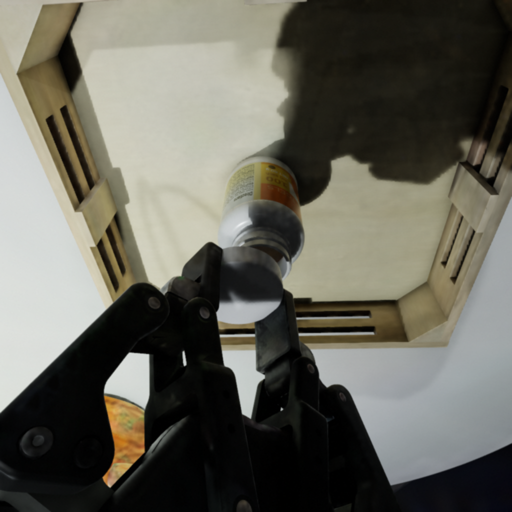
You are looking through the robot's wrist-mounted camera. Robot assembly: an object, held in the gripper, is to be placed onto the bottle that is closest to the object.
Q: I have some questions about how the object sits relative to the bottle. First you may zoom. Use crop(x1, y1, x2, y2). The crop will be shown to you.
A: crop(160, 120, 380, 340)
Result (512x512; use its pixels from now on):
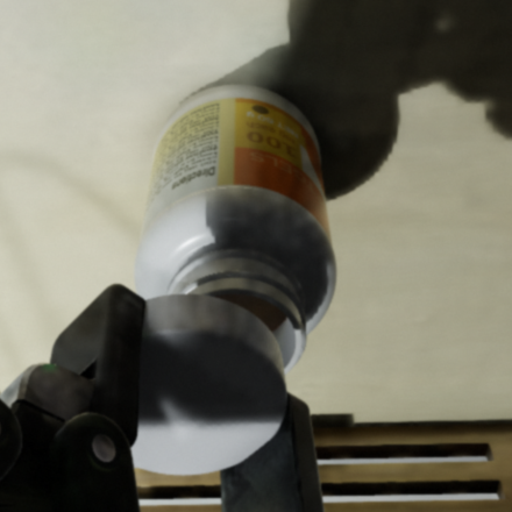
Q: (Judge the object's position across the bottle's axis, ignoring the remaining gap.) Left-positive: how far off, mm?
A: 11.0 mm
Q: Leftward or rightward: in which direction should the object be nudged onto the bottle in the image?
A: Rightward
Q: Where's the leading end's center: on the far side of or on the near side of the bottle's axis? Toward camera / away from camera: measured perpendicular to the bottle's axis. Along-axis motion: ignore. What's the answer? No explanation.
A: Near side
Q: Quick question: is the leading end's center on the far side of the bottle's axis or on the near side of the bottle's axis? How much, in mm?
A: 22.2 mm to the near side
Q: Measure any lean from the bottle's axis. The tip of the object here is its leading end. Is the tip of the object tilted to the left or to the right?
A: The tip is tilted to the left.
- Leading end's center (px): (184, 371)
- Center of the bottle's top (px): (234, 343)
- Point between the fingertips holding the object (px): (186, 366)
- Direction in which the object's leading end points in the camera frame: [-0.05, -0.63, 0.78]
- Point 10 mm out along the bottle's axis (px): (233, 370)
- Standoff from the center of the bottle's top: 35.4 mm
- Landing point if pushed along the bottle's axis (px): (192, 271)
